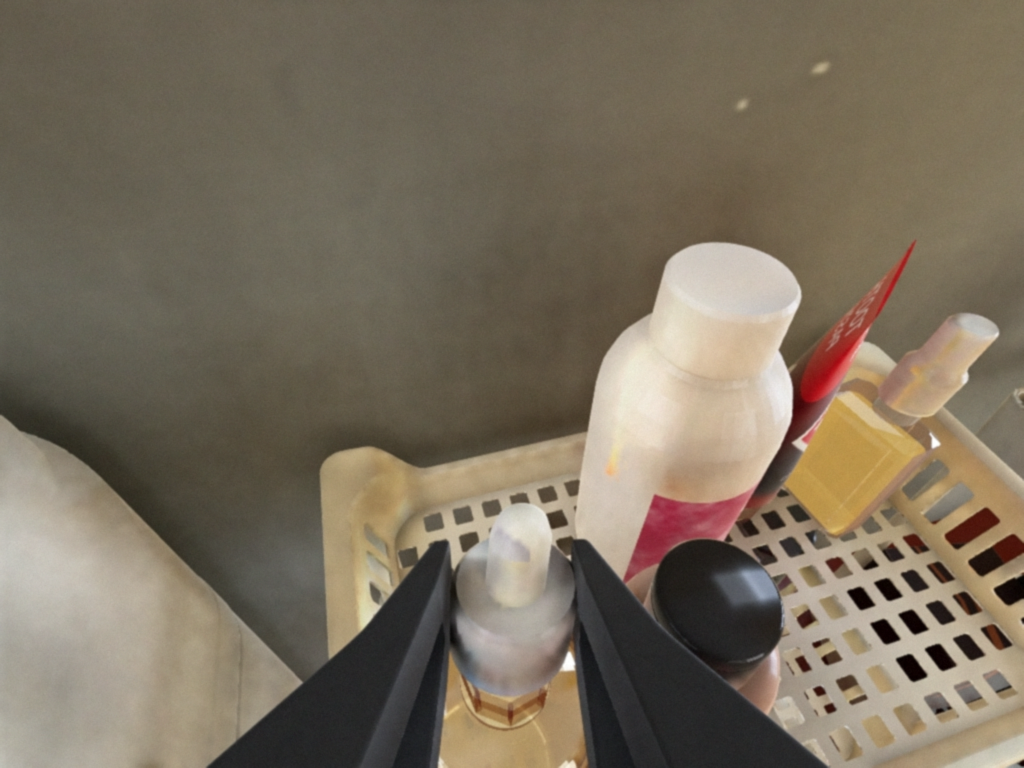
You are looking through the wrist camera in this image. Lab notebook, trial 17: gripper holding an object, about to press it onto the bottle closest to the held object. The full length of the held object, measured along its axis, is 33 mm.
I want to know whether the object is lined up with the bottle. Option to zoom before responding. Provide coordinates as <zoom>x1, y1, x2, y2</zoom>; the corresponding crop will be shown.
<zoom>270, 418, 620, 768</zoom>
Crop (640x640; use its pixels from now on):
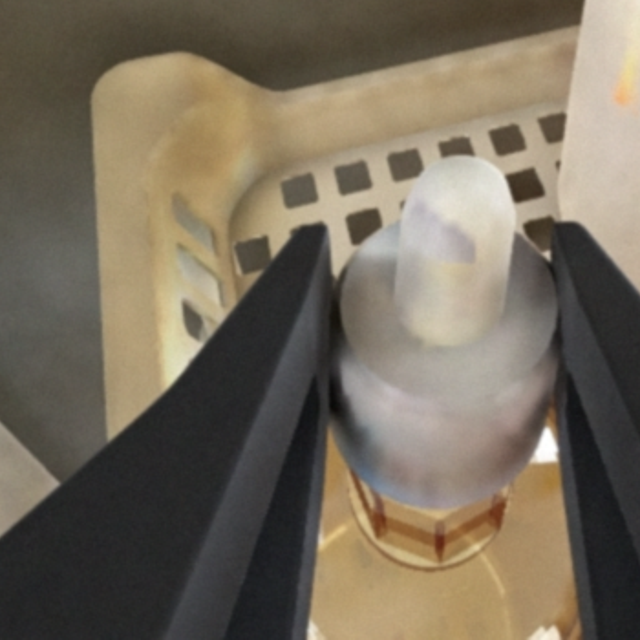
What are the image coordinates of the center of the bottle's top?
(433, 432)
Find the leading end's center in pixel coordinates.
(437, 392)
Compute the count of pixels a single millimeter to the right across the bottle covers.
9.1
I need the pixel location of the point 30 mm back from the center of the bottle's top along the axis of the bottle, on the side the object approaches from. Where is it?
(433, 323)
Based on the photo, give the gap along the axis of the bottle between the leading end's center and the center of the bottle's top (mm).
3
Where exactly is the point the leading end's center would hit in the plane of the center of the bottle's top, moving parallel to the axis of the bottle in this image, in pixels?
(437, 402)
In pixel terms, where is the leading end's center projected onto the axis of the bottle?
(433, 422)
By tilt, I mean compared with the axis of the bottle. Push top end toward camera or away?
toward
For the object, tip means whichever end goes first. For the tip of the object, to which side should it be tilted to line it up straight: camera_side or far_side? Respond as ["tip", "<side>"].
["tip", "far_side"]
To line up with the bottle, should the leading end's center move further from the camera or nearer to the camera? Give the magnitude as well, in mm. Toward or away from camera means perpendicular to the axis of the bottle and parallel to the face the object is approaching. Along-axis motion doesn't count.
3 mm nearer
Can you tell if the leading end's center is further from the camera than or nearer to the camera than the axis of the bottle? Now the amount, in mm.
3 mm further
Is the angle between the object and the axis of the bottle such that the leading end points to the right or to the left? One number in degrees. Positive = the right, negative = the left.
0
